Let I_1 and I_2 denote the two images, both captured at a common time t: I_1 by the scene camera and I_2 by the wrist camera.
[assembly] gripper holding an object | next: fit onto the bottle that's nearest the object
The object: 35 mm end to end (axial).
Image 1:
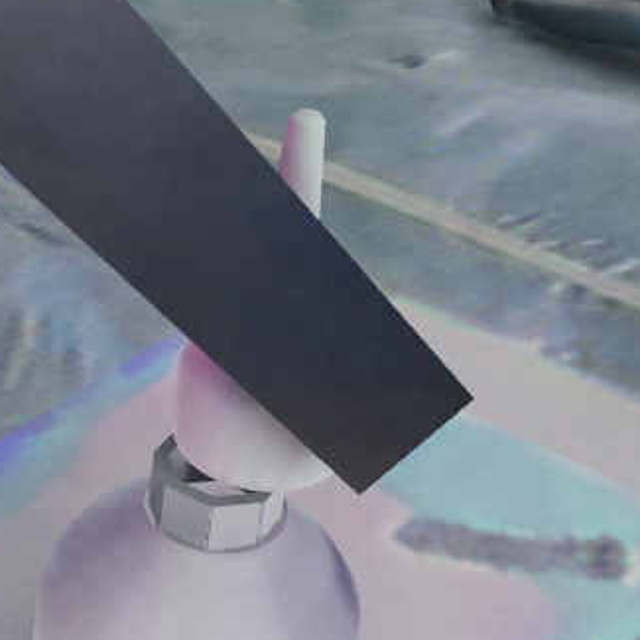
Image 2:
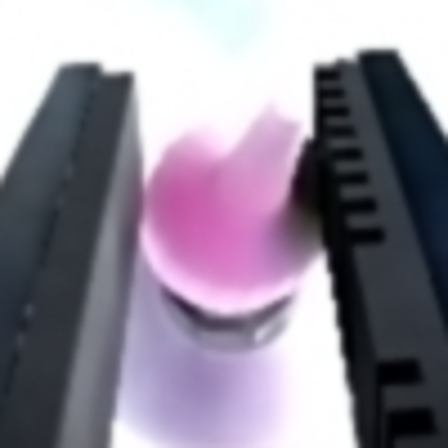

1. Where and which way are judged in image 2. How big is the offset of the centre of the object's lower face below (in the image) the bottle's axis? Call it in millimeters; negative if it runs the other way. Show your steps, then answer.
Leading end at (228, 225), bottle at (230, 270)
Gap along the axis ≈ 2.5 mm
Pushed straight on, it lands at (228, 232)
Its miss has a component of 37.8 px toward the top of the picture
Scale that way ≈ 10.28 px/mm
Offset = 37.8 / 10.28 = 3.7 mm
=> -3.7

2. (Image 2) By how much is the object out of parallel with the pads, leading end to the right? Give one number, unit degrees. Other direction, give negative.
-7

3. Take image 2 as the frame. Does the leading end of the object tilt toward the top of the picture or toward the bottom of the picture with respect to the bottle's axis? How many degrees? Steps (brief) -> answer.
Leading end at (228, 225)
30 mm back along its center line: (274, 124)
If it were straight, that would be at (231, 99)
The difference has a component of 22.6 px toward the bottom of the picture
At about 13.79 px/mm, that's 22.6 / 13.79 = 1.6 mm
Its tail end leans asin(1.6 / 30) = 3° that way, so its leading end points toward the top of the picture
=> Up, 3°

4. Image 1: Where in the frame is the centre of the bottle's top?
(220, 462)

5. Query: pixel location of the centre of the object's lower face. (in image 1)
(259, 437)

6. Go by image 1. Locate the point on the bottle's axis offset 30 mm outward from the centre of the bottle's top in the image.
(260, 177)

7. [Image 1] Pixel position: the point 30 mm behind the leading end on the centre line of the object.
(299, 165)

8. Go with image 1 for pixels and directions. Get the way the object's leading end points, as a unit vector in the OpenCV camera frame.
[-0.04, 0.79, 0.62]

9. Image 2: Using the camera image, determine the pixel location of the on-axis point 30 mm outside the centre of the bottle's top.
(233, 163)

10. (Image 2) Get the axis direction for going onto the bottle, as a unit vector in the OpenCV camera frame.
[-0.04, 0.28, 0.96]

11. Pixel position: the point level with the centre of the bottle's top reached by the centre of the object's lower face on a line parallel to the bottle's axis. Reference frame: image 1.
(256, 457)

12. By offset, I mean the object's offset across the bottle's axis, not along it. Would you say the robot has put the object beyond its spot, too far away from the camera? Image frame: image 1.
Yes

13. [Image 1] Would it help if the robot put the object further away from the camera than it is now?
No
